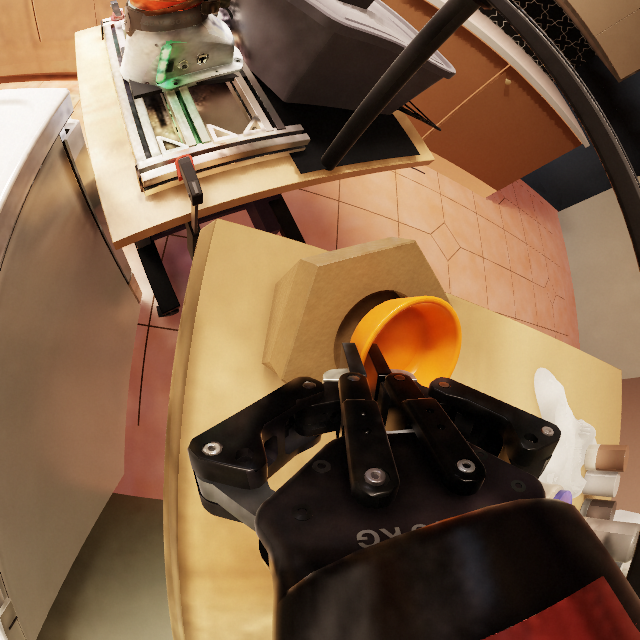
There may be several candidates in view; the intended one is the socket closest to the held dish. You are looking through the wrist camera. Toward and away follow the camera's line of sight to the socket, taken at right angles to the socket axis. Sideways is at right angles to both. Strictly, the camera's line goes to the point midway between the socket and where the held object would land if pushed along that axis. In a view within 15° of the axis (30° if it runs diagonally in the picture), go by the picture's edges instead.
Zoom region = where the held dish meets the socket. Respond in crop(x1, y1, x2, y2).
crop(280, 260, 470, 450)
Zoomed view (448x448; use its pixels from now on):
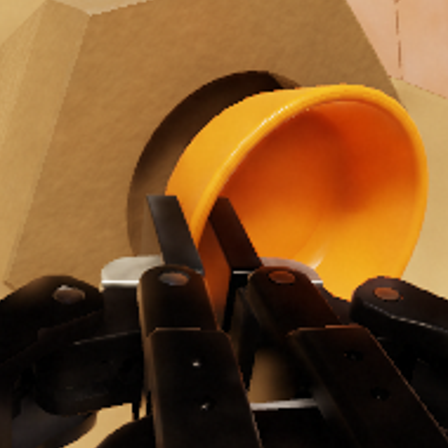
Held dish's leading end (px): (256, 199)
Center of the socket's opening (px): (238, 192)
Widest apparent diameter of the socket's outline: 248 px
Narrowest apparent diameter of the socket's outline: 187 px
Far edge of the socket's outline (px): (308, 237)
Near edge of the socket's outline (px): (150, 136)
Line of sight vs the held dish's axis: 43 deg
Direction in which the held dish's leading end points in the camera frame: [-0.40, -0.32, 0.86]
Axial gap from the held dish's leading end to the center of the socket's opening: 18.1 mm
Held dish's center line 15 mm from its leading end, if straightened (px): (289, 220)
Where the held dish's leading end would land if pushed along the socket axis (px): (220, 176)
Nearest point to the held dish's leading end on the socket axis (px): (274, 215)

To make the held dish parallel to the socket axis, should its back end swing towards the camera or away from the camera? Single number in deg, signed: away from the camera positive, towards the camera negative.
-1

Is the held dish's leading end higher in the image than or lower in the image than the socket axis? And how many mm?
1.1 mm higher

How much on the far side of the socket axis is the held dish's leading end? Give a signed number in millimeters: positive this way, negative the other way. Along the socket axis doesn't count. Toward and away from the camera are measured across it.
-9.1

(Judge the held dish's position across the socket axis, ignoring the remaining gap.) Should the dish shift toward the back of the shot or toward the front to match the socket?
Toward the back
